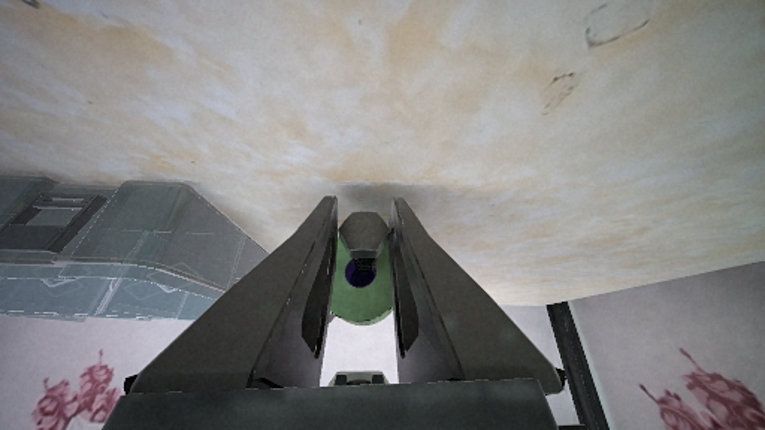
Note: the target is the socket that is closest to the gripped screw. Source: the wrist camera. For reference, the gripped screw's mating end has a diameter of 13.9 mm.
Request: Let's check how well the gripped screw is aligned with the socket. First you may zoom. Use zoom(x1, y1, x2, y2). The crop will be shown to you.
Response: zoom(300, 210, 450, 360)
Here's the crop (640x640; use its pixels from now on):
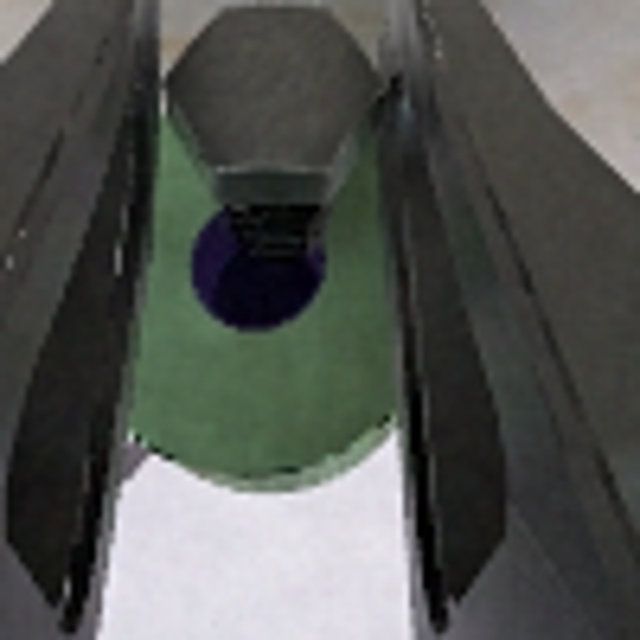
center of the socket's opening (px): (257, 262)
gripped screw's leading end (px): (282, 218)
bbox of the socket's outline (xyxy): [195, 202, 319, 325]
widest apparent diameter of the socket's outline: 126 px
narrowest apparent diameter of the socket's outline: 120 px
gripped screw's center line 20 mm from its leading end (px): (279, 144)

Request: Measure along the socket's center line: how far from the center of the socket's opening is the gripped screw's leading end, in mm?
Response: Unclear at this size: about 0 to 7 mm. A closer look would help.
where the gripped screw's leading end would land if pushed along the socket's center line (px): (282, 221)
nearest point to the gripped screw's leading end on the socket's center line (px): (257, 259)

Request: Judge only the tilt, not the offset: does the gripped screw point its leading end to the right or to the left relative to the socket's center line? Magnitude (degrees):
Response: 3.2° left

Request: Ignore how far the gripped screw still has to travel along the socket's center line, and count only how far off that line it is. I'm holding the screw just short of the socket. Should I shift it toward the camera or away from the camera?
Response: I should shift it toward the camera.

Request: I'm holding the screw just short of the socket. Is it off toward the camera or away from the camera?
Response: It's off away from the camera.

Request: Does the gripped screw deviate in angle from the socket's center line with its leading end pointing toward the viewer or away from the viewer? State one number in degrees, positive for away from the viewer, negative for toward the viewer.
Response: -7.9

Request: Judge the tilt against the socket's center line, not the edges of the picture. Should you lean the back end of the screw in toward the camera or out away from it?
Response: toward

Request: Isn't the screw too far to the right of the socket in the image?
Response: Yes

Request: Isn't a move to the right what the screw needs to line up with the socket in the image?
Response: No
